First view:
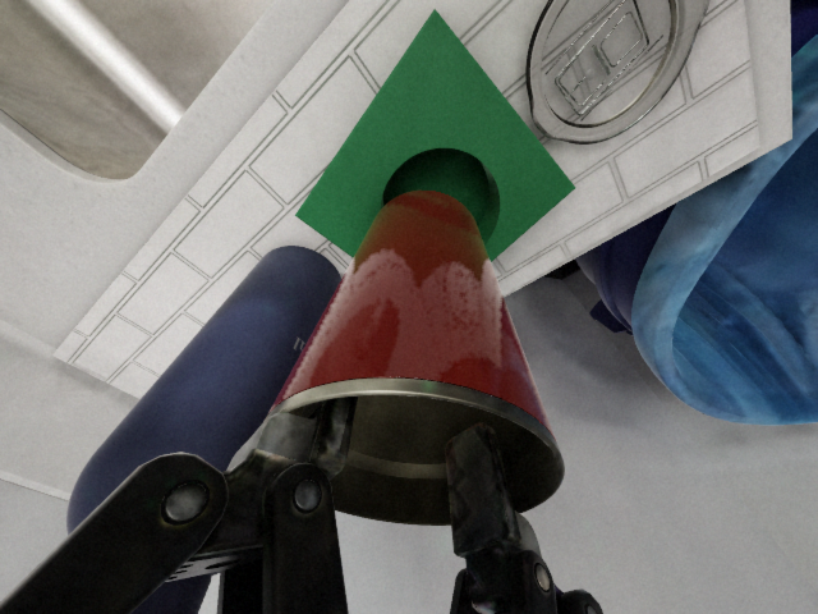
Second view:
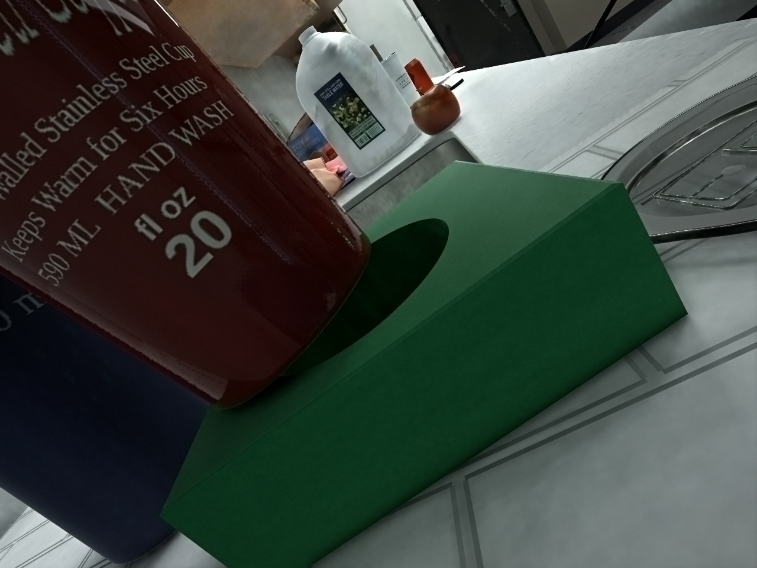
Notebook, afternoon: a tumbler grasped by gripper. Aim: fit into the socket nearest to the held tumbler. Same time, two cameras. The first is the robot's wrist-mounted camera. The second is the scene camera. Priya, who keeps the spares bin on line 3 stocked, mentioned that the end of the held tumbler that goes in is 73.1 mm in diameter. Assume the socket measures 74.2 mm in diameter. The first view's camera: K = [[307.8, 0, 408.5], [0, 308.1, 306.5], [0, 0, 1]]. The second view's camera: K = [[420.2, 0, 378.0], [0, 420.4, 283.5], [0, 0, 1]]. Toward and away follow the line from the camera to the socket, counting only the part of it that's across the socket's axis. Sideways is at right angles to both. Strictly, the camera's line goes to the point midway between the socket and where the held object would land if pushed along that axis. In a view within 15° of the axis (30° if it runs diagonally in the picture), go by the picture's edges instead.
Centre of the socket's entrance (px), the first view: [439, 214]
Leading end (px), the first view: [424, 243]
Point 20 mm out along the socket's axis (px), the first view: [443, 225]
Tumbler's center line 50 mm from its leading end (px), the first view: [420, 290]
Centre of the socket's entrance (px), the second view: [352, 289]
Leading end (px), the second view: [296, 318]
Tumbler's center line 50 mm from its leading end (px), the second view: [166, 206]
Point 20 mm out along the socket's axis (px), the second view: [313, 242]
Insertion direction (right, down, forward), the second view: [0.59, 0.74, 0.32]
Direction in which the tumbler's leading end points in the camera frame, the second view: [0.69, 0.66, 0.30]
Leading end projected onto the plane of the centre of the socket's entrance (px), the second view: [305, 328]
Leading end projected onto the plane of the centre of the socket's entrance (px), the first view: [423, 240]
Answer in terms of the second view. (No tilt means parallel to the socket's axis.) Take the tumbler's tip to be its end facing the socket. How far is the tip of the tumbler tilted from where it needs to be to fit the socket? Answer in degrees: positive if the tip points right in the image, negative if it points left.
+7°
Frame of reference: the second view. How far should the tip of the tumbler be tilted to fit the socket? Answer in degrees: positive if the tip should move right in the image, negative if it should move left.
-7°
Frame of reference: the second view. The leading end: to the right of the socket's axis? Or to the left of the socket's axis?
Left
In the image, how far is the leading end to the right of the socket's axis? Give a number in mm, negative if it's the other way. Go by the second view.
-19.8
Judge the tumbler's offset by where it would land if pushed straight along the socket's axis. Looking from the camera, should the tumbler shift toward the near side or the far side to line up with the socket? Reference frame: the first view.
Near side
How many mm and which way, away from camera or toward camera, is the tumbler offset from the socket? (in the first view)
14.7 mm away from the camera.
